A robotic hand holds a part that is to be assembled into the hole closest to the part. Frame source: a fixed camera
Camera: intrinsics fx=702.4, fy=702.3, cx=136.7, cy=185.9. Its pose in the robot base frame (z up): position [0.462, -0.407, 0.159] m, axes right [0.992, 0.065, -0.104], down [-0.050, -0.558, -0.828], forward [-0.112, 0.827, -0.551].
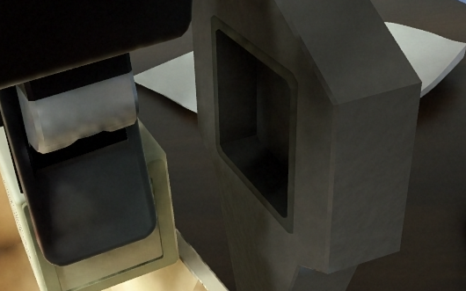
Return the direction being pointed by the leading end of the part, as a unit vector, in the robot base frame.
[0.92, 0.40, 0.04]

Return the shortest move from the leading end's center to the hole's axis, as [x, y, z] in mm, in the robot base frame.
[0.8, -2.0, 7.9]

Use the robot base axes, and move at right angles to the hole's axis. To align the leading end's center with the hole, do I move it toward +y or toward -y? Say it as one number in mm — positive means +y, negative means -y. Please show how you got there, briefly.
Move toward the bottom of the picture ≈ -5.5 mm, along [0.20, -0.50, -0.84]
Move away from the viewer ≈ -6.1 mm, along [-0.32, 0.78, -0.54]
y: -5.5 × -0.5 + -6.1 × 0.78 = -2.0 mm
So: -2.0

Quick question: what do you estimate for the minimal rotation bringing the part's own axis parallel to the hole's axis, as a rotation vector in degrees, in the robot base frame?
[-1, 2, -1]

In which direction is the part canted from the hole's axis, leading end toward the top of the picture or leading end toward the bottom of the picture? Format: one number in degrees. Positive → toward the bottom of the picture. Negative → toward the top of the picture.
-3

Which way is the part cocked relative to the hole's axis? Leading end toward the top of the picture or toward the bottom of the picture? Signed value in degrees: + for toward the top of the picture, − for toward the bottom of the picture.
3

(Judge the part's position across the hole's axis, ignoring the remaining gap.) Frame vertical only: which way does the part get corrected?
Toward the top

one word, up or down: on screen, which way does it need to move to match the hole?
up

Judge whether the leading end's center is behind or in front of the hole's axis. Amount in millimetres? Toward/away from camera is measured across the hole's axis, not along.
Behind, 6.1 mm
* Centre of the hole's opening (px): [250, 121]
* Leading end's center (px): [149, 174]
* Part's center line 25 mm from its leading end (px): [38, 210]
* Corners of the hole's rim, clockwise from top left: [214, 25], [290, 83], [287, 223], [220, 148]
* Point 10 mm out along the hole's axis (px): [207, 132]
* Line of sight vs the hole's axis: 68 deg
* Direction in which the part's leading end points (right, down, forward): [0.93, -0.31, 0.20]
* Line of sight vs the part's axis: 77 deg
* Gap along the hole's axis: 23.1 mm
